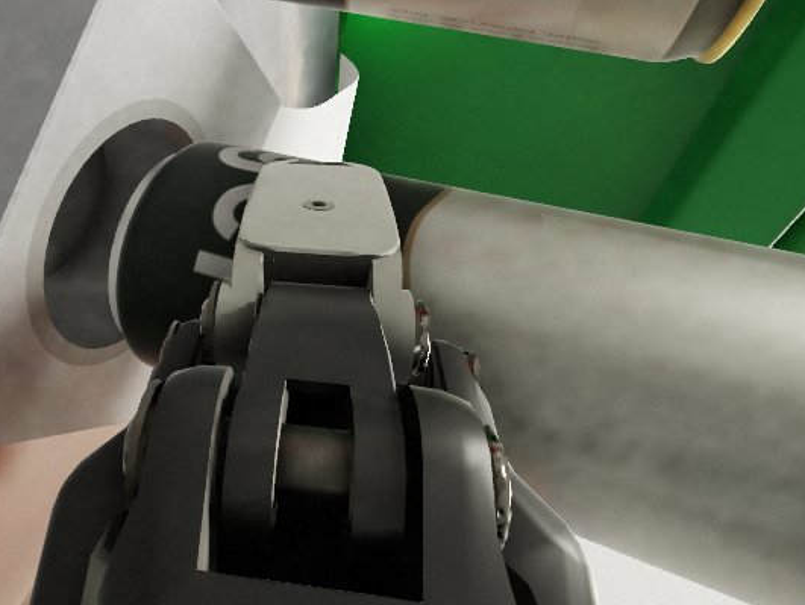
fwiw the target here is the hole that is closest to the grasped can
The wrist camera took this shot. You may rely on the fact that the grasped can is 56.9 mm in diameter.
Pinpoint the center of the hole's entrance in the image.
[137, 237]

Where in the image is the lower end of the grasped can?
[167, 247]

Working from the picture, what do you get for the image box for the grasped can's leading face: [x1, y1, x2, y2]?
[103, 150, 214, 341]

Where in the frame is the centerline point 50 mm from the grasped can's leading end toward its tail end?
[359, 303]

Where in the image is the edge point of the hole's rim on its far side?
[189, 258]

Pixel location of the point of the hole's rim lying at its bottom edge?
[90, 349]

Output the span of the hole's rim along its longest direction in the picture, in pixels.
243 px

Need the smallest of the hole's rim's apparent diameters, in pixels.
139 px

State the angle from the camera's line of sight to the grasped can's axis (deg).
60.2 deg

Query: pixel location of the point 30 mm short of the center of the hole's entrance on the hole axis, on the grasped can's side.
[238, 278]

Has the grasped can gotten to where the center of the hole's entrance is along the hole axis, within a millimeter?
No

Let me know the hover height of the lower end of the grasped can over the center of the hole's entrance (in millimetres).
7 mm

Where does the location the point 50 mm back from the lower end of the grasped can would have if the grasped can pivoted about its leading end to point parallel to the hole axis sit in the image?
[352, 323]

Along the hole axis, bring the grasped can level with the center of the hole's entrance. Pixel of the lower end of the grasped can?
[143, 238]

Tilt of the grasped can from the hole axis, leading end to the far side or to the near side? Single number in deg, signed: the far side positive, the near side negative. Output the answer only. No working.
-0.5

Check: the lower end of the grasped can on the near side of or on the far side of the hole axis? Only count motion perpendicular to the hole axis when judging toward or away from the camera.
Far side

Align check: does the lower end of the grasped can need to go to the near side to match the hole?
Yes

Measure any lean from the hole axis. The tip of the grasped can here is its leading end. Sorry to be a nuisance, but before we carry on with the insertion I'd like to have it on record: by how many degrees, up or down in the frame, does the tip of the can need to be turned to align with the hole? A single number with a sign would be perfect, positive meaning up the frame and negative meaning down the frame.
+5.3°

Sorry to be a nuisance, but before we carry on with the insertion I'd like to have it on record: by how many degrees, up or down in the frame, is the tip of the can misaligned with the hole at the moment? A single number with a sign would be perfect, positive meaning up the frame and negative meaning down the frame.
-5.3°
